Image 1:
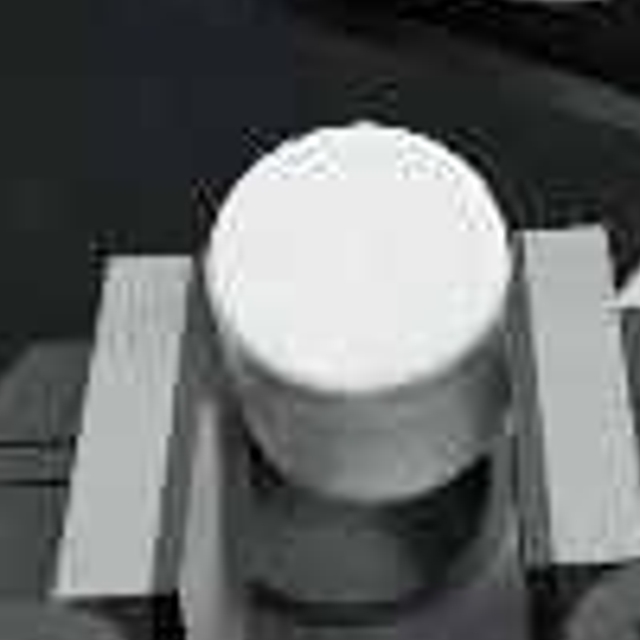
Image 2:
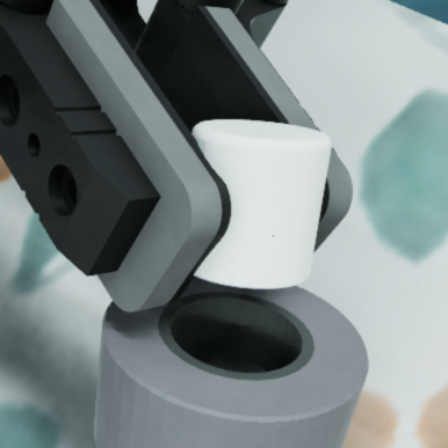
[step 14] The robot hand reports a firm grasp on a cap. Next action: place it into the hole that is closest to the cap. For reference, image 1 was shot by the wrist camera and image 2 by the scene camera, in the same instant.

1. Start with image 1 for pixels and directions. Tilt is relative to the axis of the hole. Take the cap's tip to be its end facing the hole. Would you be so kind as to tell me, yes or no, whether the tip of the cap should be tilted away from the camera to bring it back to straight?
No
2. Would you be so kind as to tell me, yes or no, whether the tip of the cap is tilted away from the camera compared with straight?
Yes
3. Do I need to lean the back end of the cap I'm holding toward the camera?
No.
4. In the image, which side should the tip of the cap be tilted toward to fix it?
Left
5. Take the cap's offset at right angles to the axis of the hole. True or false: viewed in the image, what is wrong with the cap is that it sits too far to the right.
True
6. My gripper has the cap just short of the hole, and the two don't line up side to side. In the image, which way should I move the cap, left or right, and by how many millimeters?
Left, 1.7 mm
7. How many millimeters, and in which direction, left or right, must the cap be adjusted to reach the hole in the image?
1.7 mm, left
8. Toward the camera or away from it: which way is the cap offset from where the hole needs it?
Away
